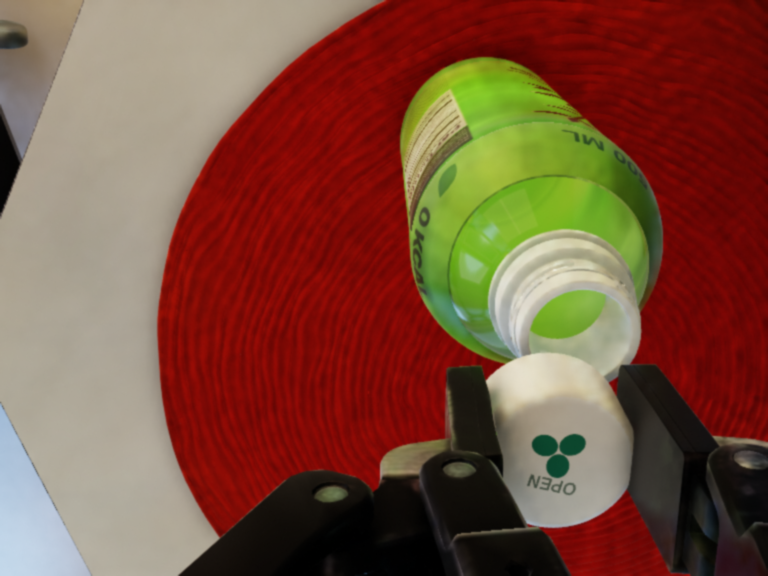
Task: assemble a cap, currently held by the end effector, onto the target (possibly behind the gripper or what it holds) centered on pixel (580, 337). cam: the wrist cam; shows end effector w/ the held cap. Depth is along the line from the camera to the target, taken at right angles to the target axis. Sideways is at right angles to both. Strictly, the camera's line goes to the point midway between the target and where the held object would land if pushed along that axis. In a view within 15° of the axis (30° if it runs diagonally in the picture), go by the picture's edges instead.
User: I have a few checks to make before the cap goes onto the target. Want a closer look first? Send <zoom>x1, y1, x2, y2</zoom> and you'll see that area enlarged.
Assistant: <zoom>368, 176, 768, 576</zoom>
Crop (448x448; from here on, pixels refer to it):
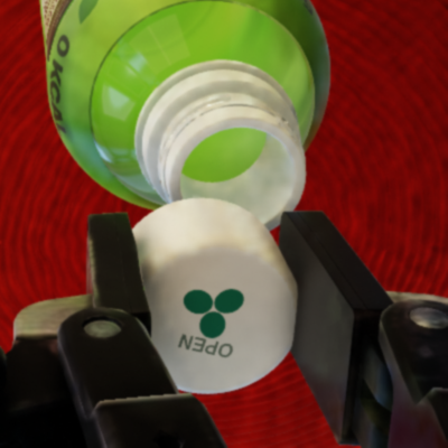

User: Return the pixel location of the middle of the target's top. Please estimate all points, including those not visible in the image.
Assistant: (237, 180)

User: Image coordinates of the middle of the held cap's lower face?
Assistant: (195, 271)

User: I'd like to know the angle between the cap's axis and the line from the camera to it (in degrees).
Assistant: 29

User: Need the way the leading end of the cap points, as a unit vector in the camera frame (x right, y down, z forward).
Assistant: [0.01, -0.33, 0.95]

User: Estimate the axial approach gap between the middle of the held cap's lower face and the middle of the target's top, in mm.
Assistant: 5.5

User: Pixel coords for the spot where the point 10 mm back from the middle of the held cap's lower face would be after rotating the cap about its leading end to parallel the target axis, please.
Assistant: (205, 300)

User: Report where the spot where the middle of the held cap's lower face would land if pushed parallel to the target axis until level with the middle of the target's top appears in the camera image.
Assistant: (190, 256)

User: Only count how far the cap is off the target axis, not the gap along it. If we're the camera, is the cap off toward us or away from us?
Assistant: away from us

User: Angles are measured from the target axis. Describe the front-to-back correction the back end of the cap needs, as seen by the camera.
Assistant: Leaning away from the camera

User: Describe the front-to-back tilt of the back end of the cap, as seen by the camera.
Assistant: Leaning toward the camera

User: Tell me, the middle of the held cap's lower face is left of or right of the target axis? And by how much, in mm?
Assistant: 13.0 mm left

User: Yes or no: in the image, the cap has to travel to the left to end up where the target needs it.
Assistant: No

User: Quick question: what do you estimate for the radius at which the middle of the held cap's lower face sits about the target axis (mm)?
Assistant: 17.2
